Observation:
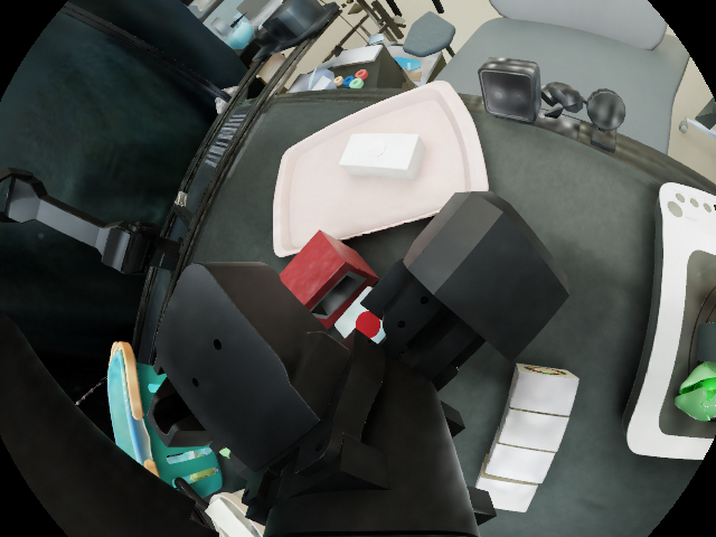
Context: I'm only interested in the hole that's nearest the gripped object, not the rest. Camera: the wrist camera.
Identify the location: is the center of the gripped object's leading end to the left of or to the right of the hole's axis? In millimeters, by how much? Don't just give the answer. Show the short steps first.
Leading end at (357, 306), hole at (336, 297)
Gap along the axis ≈ 16.8 mm
Pushed straight in, it lands at (345, 290)
Its miss has a component of 11.2 px to the right
Scale that way ≈ 1.33 px/mm
Offset = 11.2 / 1.33 = 8.4 mm
Answer: right, 8.4 mm

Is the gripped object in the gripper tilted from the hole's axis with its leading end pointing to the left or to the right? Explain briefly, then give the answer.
Leading end at (357, 306)
20 mm back along its center line: (375, 326)
If it were straight, that would be at (373, 328)
The difference has a component of 2.7 px to the right
At about 1.44 px/mm, that's 2.7 / 1.44 = 1.9 mm
Its rear end leans asin(1.9 / 20) = 5° that way, so its leading end points to the left
Answer: left

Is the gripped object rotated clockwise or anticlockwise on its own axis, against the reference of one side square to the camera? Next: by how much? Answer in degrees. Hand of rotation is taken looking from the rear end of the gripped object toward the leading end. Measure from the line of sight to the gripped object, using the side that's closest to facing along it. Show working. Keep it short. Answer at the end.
Across its leading end, its midline runs from (341, 325) to (374, 287)
Square to the camera, that would run from (338, 324) to (377, 289)
So it's rolled about 16° anticlockwise
Answer: anticlockwise, 16 deg
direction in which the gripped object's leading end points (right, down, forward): [-0.62, -0.62, 0.48]
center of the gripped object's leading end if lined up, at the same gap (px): (348, 313)
